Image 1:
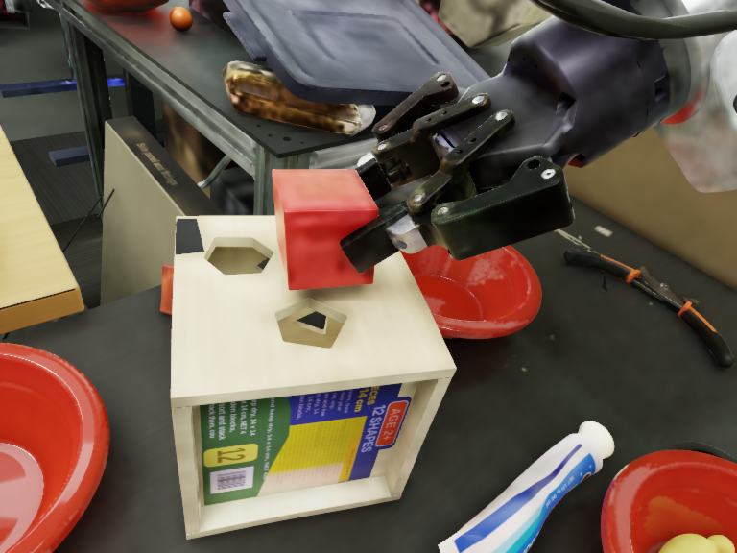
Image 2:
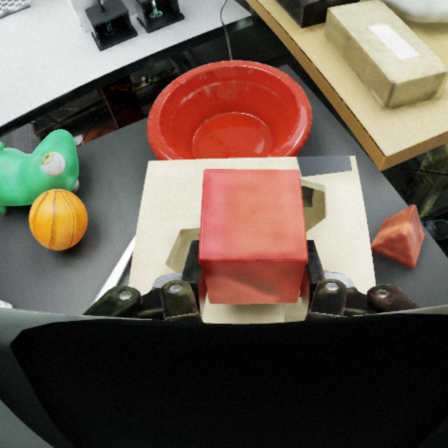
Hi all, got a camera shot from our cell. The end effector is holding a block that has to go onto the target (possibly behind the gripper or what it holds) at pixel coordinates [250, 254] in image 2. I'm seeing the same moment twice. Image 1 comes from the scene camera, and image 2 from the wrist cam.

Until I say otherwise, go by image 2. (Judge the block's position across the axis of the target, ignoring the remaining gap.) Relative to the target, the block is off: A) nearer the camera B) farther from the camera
A
